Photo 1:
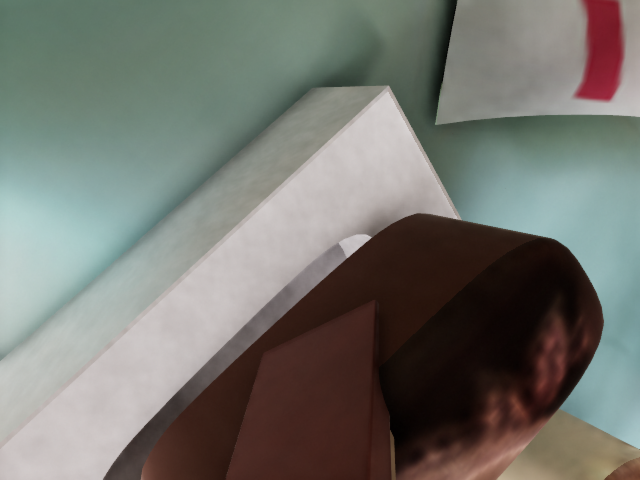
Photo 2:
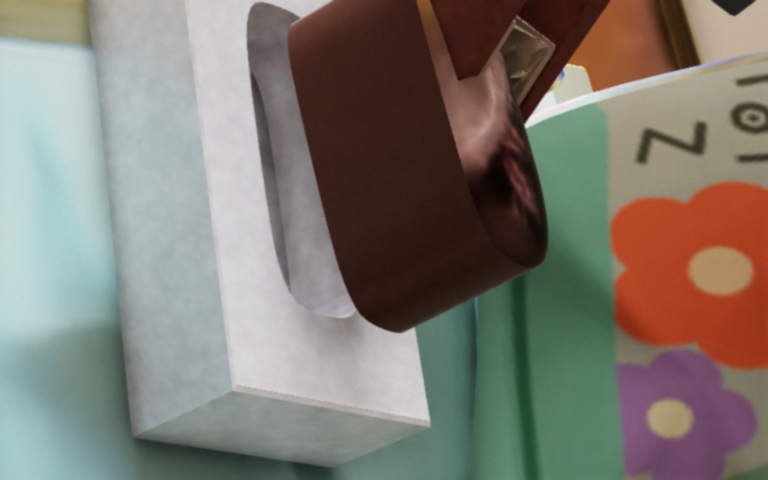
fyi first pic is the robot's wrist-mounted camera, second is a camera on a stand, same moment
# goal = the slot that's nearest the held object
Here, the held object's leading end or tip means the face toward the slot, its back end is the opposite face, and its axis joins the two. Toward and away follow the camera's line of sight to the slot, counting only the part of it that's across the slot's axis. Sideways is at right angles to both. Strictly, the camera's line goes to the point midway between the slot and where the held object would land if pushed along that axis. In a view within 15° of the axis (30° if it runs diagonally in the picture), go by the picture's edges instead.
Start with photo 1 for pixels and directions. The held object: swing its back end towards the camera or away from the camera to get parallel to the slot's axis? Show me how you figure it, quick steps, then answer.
If it were straight, the held object would be seen about 39° from end-on
It's seen about 30° from end-on
Its back end leans 39 - 30 = 9° towards the camera, so its leading end points away from the camera
Answer: away
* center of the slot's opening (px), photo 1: (265, 386)
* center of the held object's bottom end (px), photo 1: (318, 369)
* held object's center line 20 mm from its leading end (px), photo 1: (362, 408)
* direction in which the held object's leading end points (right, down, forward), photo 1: [-0.38, -0.15, 0.91]
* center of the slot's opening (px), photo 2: (302, 156)
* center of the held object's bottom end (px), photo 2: (347, 174)
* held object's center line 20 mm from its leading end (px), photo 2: (416, 136)
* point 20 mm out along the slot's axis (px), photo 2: (363, 122)
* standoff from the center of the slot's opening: 11.3 mm
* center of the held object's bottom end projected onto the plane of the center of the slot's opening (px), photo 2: (312, 192)
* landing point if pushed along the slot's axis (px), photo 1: (291, 350)
